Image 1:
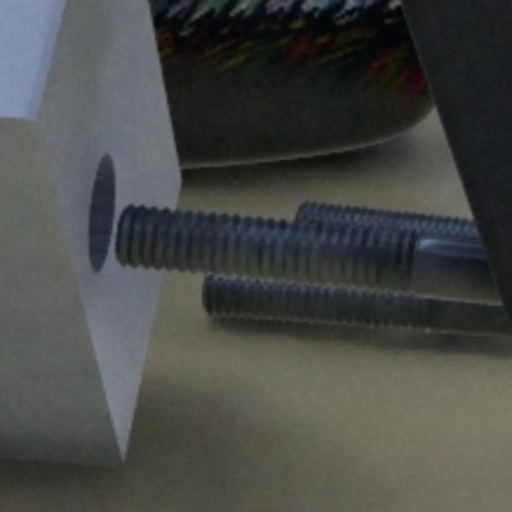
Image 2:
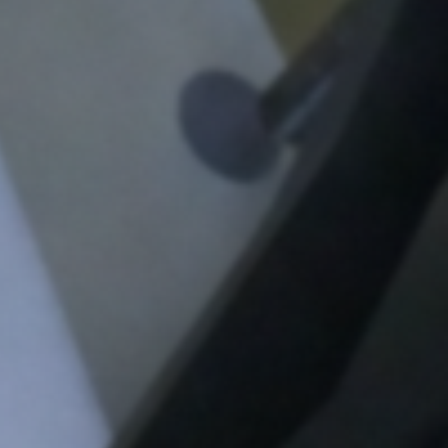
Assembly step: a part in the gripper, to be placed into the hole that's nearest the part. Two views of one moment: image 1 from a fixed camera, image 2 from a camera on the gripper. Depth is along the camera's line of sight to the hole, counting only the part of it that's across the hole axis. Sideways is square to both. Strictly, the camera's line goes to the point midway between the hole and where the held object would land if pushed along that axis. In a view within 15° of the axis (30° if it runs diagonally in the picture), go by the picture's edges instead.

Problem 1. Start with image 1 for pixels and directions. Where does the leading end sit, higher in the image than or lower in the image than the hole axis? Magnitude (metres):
0.002 m lower
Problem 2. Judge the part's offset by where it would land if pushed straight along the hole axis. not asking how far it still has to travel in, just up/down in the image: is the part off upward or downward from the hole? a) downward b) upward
a
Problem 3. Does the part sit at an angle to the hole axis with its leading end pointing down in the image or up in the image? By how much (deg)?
1 deg up
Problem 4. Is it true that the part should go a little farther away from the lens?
Yes
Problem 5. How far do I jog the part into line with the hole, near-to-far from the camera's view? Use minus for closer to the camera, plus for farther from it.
+3 mm
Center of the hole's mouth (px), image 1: (102, 213)
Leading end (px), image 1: (120, 235)
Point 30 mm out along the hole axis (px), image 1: (488, 243)
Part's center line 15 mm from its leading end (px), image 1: (316, 254)
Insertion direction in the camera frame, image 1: [-1.00, -0.08, 0.02]
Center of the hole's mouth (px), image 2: (230, 124)
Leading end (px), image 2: (281, 120)
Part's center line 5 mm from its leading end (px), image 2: (317, 80)
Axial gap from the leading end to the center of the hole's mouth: 0.002 m
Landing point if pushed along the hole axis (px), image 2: (266, 136)
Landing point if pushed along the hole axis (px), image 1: (92, 232)
